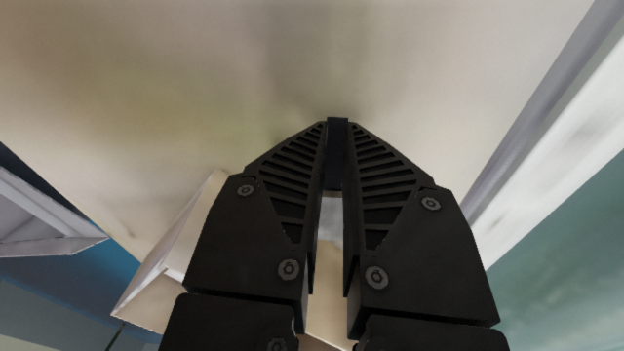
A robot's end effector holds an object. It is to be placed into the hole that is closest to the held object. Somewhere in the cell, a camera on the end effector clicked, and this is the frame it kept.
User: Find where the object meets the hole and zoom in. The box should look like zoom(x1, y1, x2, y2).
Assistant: zoom(290, 110, 390, 210)
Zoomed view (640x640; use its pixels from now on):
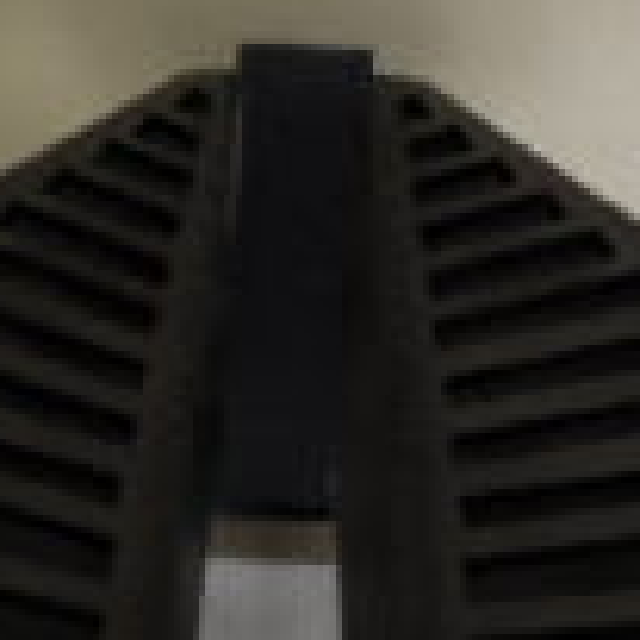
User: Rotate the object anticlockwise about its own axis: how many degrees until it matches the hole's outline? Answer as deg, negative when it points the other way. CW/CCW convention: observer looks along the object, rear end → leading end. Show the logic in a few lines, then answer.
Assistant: Across its leading end, its midline runs from (217, 491) to (330, 507)
Matched to the hole, that would run from (216, 496) to (330, 502)
So it's rolled about 11° clockwise
=> 11
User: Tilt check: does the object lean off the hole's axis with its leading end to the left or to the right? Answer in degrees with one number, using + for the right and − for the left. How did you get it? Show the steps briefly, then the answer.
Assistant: Leading end at (273, 499)
30 mm back along its center line: (298, 152)
If it were straight, that would be at (292, 191)
The difference has a component of 4.1 px to the right
At about 13.59 px/mm, that's 4.1 / 13.59 = 0.3 mm
Its rear end leans asin(0.3 / 30) = 1° that way, so its leading end points to the left
=> -1
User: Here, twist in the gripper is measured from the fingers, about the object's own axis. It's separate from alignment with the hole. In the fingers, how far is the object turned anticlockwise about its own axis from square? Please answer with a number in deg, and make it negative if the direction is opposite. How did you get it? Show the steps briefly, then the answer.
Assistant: Across its leading end, its midline runs from (217, 491) to (330, 507)
Square in the fingers, that would run from (216, 495) to (330, 503)
So it's rolled about 9° clockwise
=> -9
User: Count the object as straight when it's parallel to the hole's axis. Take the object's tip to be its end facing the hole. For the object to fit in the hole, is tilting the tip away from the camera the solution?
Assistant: Yes
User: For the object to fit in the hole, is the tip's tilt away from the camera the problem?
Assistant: No
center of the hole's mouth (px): (270, 507)
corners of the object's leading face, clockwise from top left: (219, 487), (331, 503), (329, 512), (215, 495)
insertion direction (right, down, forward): [0.02, 0.77, 0.64]
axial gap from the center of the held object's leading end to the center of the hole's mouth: 1.3 mm
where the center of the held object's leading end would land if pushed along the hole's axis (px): (272, 510)
